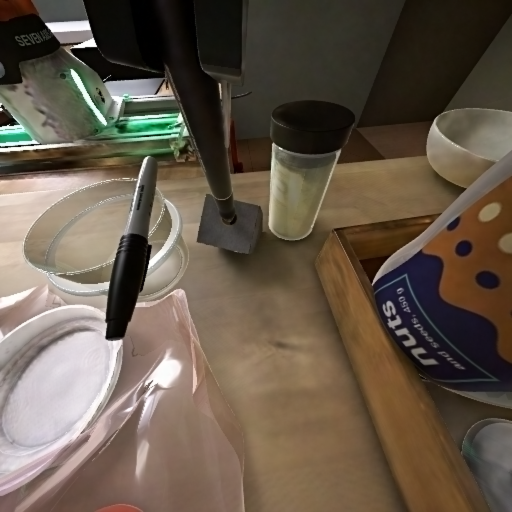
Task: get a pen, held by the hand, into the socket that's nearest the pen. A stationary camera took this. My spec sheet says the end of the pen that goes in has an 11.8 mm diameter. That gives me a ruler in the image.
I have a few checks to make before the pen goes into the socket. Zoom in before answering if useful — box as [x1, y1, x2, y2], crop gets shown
[150, 170, 250, 270]
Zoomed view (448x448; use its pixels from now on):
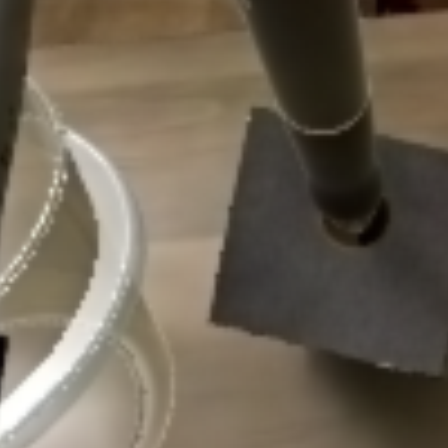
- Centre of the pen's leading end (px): (356, 226)
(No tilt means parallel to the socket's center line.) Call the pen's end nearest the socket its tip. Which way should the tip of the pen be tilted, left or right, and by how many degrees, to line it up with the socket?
Right, 9.0 degrees
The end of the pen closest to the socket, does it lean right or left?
It leans left.
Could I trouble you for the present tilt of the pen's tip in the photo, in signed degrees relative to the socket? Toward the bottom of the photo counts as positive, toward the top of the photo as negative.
+11.5°
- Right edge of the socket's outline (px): (388, 212)
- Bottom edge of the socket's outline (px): (355, 248)
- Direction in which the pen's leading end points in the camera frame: [-0.07, 0.11, 0.99]
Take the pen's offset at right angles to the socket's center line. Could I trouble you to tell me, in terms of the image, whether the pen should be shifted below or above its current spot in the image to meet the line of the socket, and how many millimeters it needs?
Above, 2.4 mm
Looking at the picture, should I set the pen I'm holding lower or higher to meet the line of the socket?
higher
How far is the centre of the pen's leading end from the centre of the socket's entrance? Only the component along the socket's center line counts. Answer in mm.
Can't tell exactly from this far: about 0 to 10 mm. A closer look would help.
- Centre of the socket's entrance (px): (354, 213)
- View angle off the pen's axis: 18.0 degrees
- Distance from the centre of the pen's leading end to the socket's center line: 2.5 mm
